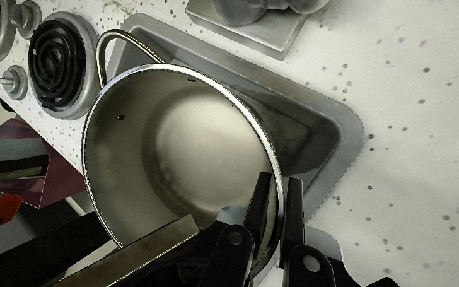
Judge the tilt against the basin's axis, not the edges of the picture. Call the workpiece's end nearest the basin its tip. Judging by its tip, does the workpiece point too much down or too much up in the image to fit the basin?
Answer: up
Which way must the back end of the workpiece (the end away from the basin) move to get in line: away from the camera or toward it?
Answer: Toward it
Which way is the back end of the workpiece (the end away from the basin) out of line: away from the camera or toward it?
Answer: Away from the camera
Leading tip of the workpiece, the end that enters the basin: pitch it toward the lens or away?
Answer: Away
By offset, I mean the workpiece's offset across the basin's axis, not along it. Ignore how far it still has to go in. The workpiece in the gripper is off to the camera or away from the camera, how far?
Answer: To the camera, 27 mm.
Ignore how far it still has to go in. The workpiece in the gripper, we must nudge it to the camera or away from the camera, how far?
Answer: Away from the camera, 27 mm.
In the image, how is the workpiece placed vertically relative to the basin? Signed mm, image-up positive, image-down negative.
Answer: -18 mm
